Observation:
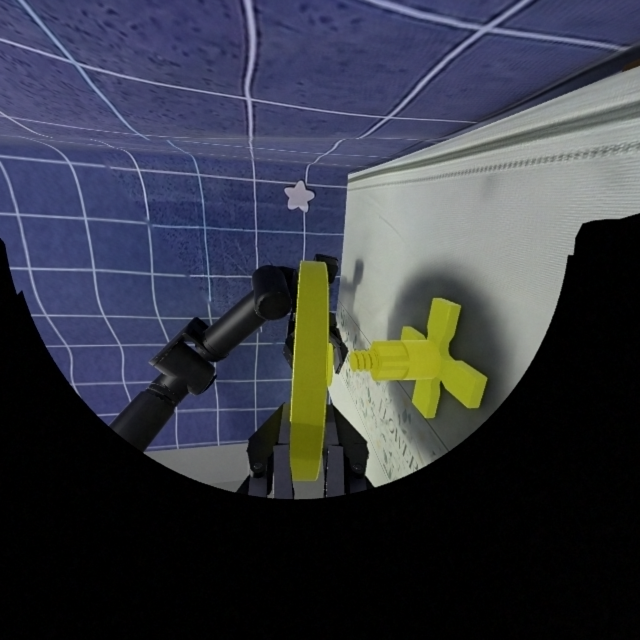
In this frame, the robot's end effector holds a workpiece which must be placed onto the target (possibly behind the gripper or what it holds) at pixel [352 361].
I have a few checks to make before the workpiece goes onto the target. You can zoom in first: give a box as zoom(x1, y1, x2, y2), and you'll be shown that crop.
zoom(270, 310, 380, 420)
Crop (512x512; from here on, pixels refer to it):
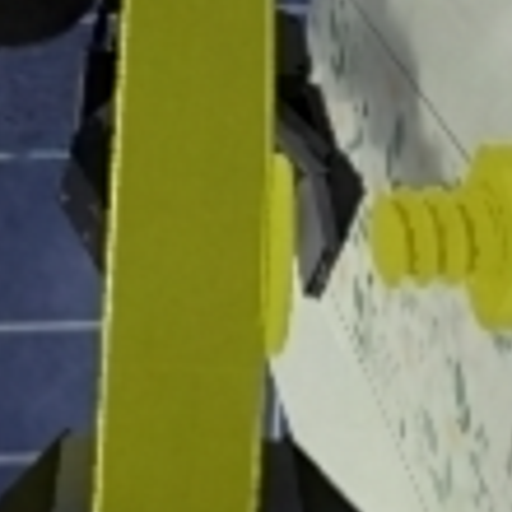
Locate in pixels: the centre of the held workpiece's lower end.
[283, 254]
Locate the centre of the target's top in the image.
[383, 239]
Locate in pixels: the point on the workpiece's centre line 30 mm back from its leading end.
[139, 248]
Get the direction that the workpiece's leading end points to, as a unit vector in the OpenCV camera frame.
[1.00, 0.05, 0.07]
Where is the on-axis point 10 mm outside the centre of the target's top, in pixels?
[338, 240]
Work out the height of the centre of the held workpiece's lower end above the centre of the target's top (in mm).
24 mm
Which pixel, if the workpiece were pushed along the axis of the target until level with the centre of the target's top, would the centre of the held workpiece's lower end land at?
[391, 251]
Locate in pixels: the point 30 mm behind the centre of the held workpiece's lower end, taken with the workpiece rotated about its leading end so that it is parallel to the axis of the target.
[140, 258]
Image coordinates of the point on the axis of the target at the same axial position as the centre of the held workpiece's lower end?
[277, 242]
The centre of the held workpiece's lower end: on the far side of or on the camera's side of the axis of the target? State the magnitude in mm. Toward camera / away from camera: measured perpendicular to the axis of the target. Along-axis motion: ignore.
Unclear from this view: probably between 14 mm to the camera's side and 0 mm. I'd look again from closer, or from another side.
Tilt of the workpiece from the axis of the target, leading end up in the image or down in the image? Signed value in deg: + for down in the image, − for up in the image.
4
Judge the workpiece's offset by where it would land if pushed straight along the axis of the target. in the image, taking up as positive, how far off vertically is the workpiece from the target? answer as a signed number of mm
-3 mm
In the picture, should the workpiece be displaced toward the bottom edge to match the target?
No
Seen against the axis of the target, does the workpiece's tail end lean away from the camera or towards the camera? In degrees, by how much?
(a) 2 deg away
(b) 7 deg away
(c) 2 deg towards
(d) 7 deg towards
b
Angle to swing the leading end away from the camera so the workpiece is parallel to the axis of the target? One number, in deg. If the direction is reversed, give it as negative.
7
